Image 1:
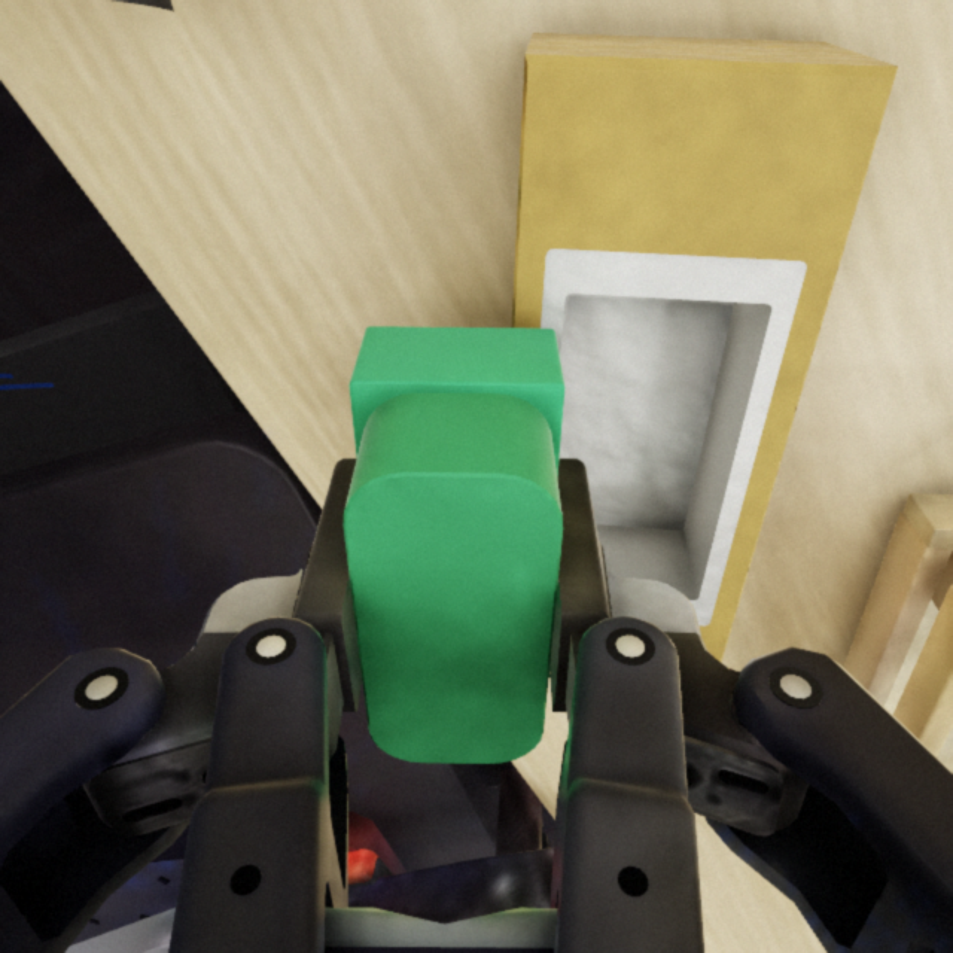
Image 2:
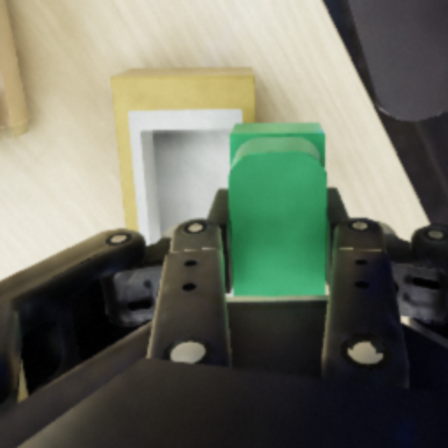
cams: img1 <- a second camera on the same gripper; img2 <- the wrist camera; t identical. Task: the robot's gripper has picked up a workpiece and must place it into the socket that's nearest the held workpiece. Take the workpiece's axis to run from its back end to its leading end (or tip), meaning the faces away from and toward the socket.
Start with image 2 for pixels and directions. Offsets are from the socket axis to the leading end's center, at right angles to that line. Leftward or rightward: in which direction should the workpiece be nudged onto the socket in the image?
Leftward
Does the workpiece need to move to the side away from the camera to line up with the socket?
Yes
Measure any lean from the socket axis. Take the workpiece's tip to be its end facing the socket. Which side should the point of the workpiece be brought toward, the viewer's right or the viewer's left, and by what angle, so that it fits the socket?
The viewer's left, 5°
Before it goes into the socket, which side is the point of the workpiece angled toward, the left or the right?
It's angled toward the right.
